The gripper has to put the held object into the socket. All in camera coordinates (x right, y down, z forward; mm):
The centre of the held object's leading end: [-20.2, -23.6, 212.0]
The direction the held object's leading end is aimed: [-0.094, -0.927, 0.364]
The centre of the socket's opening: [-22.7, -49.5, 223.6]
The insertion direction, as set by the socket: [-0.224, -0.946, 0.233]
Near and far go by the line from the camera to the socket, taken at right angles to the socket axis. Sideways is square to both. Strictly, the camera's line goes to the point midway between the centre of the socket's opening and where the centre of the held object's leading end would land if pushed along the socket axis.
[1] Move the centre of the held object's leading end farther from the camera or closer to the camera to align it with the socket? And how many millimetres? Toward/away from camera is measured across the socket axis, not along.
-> farther, 5.1 mm
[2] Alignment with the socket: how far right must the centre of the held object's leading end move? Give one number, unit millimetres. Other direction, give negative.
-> 3.9
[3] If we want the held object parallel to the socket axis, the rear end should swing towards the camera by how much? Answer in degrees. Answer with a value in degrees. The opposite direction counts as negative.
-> -8
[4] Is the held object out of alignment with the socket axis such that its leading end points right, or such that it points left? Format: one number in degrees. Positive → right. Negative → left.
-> 7
